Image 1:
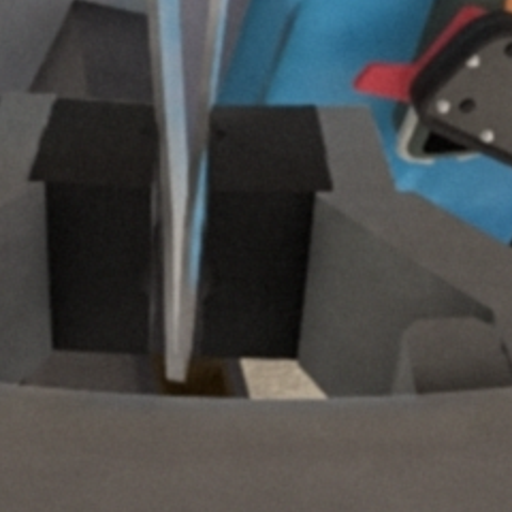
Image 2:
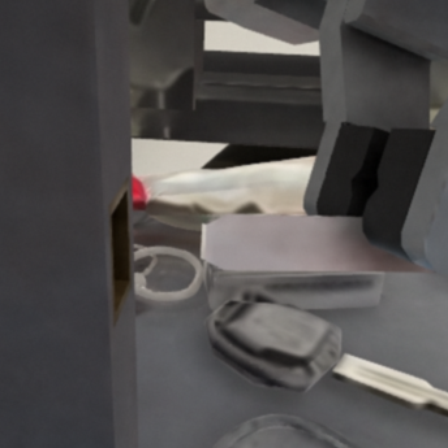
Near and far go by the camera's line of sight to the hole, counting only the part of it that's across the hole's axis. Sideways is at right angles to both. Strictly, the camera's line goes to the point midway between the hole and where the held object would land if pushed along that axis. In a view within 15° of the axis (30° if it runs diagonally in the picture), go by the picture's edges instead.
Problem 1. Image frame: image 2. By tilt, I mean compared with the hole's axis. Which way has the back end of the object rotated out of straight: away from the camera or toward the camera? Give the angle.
Away from the camera, 23°
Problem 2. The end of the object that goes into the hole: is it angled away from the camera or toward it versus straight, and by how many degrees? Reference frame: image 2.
Toward the camera, 23°
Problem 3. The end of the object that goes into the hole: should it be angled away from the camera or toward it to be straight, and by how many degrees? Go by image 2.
Away from the camera, 23°
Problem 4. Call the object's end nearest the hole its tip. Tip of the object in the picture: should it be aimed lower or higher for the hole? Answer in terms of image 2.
higher
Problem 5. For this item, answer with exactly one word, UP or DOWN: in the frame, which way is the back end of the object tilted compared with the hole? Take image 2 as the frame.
UP
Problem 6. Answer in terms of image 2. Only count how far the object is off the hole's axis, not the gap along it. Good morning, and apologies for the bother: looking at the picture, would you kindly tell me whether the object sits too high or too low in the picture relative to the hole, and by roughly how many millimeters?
Too high, by 2.2 mm
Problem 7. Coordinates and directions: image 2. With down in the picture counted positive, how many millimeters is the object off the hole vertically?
-2.2 mm
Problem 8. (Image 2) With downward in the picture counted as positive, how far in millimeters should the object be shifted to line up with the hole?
+2.2 mm
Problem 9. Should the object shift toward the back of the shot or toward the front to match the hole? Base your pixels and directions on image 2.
Toward the front
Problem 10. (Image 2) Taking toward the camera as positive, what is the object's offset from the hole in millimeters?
-6.9 mm
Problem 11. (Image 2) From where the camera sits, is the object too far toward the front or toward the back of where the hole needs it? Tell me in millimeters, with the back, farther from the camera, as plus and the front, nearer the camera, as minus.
+6.9 mm
